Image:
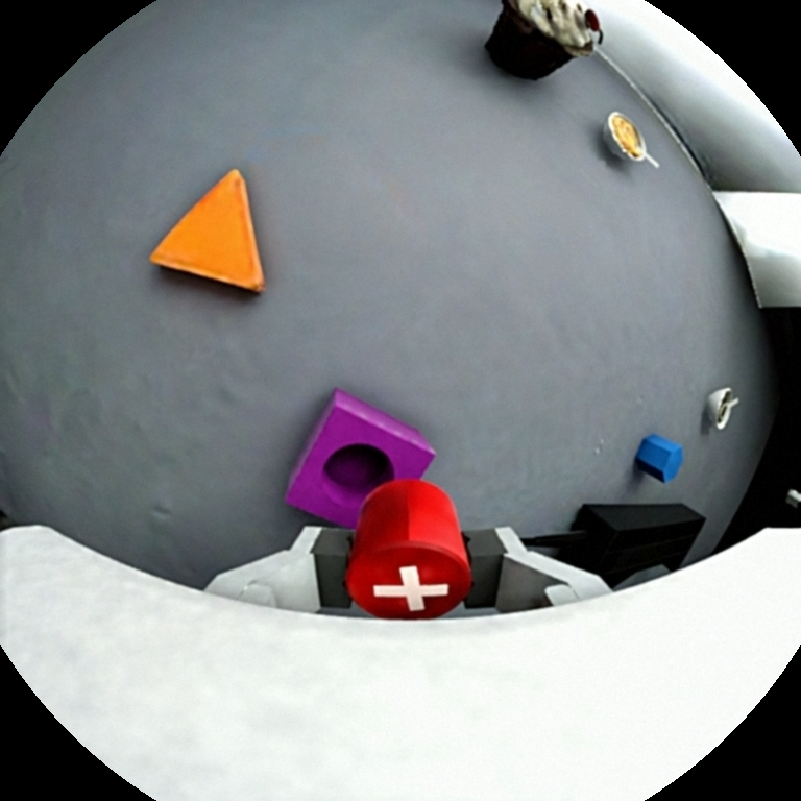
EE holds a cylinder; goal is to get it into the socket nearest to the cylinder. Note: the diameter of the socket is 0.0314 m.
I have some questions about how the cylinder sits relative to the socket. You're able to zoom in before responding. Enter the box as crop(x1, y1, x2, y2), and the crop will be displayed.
crop(280, 330, 580, 630)
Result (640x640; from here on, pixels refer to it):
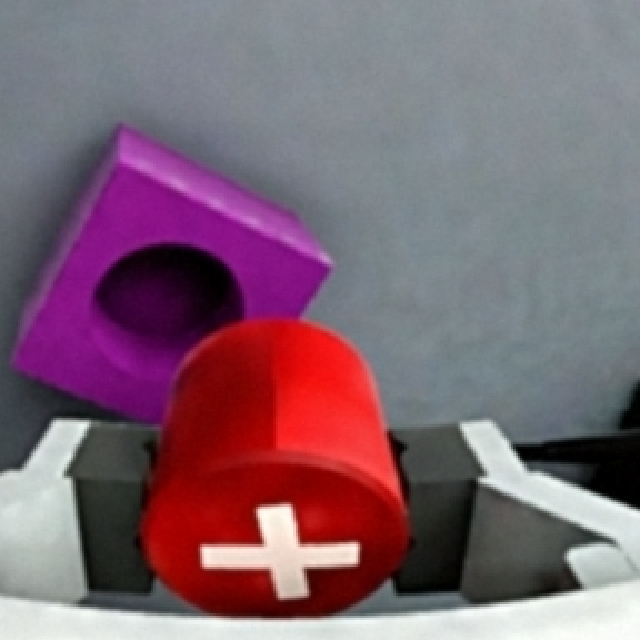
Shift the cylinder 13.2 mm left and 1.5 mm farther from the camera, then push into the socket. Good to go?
Not yet. Tilt the cylinder's tail end 12° right and 3° farther from the camera, pivoting on its leading end. Then make that move, and push it straight in.
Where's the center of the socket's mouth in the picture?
[168, 315]
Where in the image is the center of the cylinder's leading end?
[272, 404]
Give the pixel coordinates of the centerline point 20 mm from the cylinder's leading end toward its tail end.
[274, 493]
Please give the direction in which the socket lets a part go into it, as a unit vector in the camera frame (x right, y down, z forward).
[-0.20, -0.25, 0.95]
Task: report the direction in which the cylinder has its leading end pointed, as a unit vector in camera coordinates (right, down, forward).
[0.01, -0.25, 0.97]
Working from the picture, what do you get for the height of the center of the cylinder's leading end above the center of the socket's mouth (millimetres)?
39.0
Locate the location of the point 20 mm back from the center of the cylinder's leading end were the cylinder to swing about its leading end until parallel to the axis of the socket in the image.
[307, 491]
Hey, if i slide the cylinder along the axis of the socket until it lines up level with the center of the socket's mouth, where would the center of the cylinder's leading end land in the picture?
[229, 292]
